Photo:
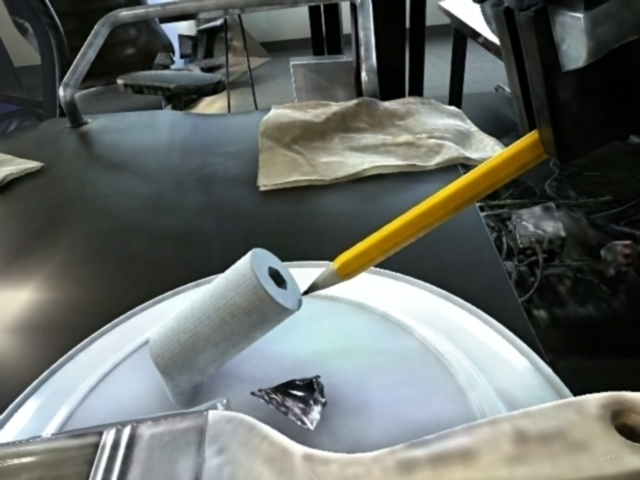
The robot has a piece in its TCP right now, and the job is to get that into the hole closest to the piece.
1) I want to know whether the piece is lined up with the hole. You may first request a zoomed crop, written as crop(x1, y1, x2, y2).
crop(230, 180, 390, 340)
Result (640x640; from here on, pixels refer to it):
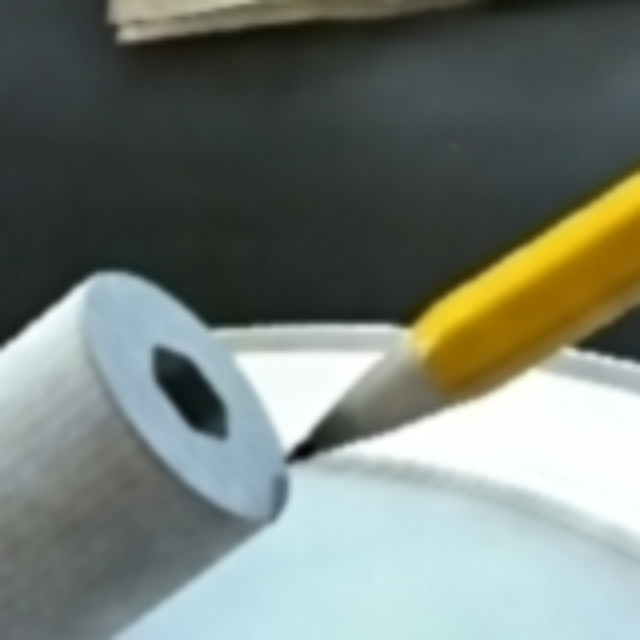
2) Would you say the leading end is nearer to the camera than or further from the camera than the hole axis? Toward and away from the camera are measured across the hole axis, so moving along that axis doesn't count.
further
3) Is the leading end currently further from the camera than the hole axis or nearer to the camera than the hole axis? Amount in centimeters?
0.5 cm further
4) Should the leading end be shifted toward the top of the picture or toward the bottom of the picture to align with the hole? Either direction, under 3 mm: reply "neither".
up
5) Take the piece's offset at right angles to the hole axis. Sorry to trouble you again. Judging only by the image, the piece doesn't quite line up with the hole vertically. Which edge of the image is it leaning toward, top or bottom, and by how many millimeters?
Bottom, 8 mm
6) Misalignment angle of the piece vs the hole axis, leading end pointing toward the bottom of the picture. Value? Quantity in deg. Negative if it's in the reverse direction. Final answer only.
-4
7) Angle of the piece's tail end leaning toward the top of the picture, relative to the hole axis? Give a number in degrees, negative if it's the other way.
-4
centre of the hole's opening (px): (190, 392)
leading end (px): (286, 461)
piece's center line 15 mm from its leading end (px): (456, 354)
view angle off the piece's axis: 71°
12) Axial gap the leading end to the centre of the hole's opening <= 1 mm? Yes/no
yes
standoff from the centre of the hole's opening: 0.1 cm
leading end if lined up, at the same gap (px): (197, 386)
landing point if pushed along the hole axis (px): (279, 466)
